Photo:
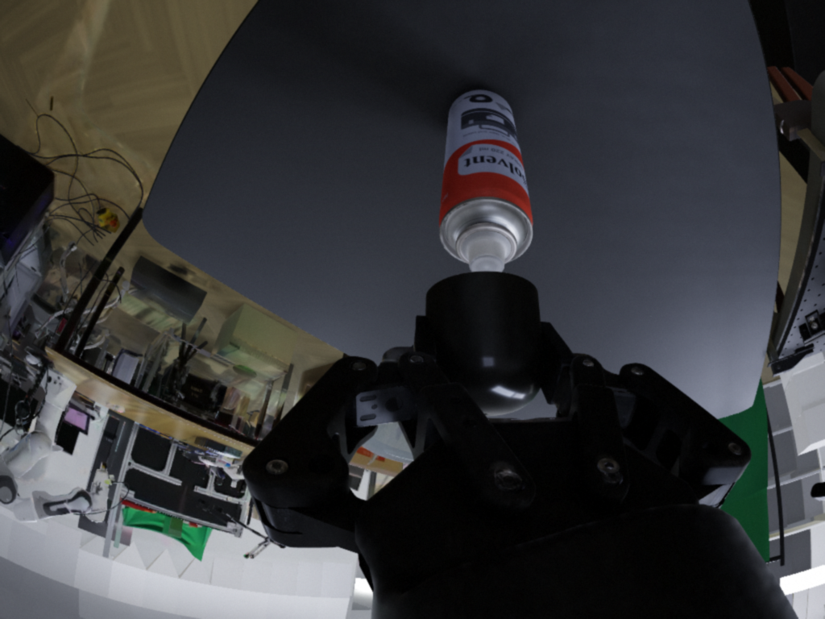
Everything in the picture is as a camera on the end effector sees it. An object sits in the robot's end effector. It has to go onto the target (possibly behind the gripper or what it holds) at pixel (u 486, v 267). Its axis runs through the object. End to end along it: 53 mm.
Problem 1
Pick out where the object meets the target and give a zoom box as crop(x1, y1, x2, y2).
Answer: crop(400, 200, 610, 410)
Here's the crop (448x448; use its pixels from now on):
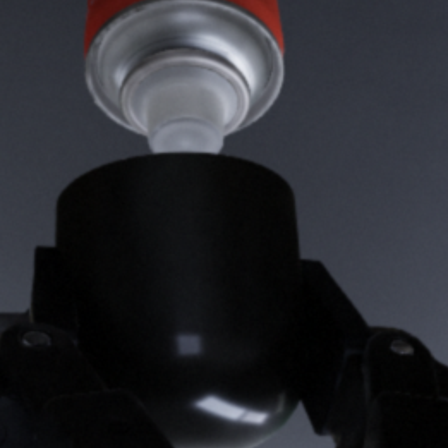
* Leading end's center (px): (175, 210)
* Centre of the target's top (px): (185, 144)
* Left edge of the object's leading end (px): (57, 214)
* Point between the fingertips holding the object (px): (172, 287)
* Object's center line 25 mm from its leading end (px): (179, 320)
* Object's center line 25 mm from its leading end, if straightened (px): (174, 311)
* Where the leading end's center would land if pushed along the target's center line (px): (175, 140)
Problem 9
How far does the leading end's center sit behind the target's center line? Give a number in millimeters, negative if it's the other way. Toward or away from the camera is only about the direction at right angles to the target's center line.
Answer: -1.5
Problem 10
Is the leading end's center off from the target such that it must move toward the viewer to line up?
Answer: No
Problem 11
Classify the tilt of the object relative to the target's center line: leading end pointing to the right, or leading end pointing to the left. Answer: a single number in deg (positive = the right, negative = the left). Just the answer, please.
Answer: -2
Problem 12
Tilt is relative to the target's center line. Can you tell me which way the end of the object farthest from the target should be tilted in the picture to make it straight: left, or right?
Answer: Left
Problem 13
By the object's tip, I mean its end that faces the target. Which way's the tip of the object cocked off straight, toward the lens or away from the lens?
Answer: Toward
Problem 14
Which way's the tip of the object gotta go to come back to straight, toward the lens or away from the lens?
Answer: Away
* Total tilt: 11°
